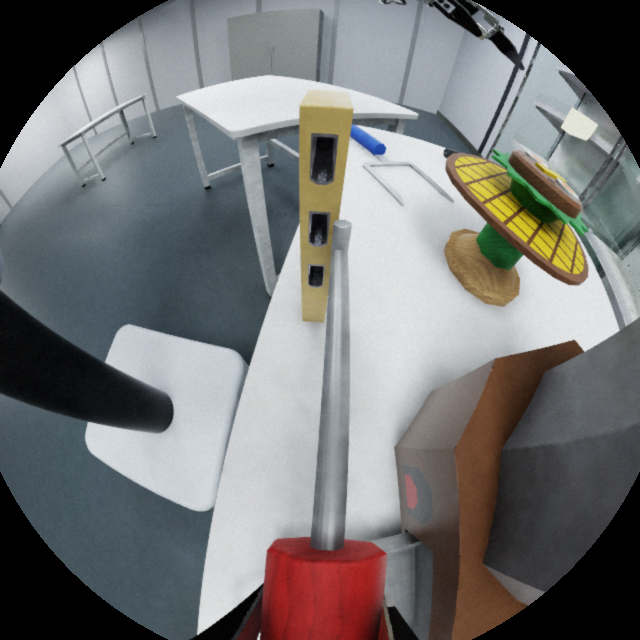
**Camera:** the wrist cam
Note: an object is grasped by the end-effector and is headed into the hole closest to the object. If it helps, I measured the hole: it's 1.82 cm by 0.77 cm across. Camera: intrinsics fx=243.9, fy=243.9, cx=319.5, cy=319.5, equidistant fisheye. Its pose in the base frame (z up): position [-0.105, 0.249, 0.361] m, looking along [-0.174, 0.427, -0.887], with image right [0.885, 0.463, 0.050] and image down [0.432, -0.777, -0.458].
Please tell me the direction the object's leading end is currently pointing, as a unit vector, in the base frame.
[-0.38, 0.90, -0.21]
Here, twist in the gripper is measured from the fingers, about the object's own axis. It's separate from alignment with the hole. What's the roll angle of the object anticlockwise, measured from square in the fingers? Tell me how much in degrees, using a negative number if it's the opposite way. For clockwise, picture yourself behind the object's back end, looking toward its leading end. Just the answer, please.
-7
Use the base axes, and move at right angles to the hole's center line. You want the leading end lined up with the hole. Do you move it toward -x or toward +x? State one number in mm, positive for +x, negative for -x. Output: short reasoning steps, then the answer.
Move to the right ≈ -9.4 mm, along [0.90, 0.42, 0.06]
Move away from the viewer ≈ 0.6 mm, along [0.05, 0.02, -1.00]
x: -9.4 × 0.9 + 0.6 × 0.05 = -8.4 mm
Final answer: -8.4
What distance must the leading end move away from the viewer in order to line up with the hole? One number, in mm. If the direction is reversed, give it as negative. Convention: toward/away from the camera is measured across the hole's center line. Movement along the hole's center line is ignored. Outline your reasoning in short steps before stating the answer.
Leading end at (340, 237), hole at (318, 230)
Gap along the axis ≈ 4.7 mm
Pushed straight in, it lands at (340, 230)
Its miss has a component of 1.0 px toward the viewer
Scale that way ≈ 1.7 px/mm
Offset = 1.0 / 1.7 = 0.6 mm
Final answer: 0.6
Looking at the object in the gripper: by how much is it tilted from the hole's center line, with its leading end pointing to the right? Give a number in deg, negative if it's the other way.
1
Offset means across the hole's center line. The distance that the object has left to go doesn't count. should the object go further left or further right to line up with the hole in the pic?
further left
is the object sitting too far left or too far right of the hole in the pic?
too far right
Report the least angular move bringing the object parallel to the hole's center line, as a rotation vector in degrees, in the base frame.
[11, 5, 2]
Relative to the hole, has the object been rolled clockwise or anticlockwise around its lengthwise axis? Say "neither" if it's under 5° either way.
neither
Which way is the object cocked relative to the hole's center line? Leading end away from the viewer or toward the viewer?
away
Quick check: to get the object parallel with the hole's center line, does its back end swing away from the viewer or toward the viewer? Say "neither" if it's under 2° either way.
away
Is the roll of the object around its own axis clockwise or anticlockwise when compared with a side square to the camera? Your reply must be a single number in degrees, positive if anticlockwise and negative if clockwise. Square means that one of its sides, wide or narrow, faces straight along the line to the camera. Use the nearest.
-5
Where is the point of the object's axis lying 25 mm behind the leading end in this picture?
(340, 274)
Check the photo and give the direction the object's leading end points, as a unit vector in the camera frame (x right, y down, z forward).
[0.07, -0.77, 0.64]
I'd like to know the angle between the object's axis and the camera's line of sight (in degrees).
31
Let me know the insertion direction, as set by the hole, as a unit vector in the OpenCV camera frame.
[0.05, -0.89, 0.46]
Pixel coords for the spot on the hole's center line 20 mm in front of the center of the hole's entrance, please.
(316, 264)
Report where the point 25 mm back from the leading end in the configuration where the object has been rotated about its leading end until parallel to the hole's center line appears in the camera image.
(340, 285)
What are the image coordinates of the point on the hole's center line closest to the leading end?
(318, 237)
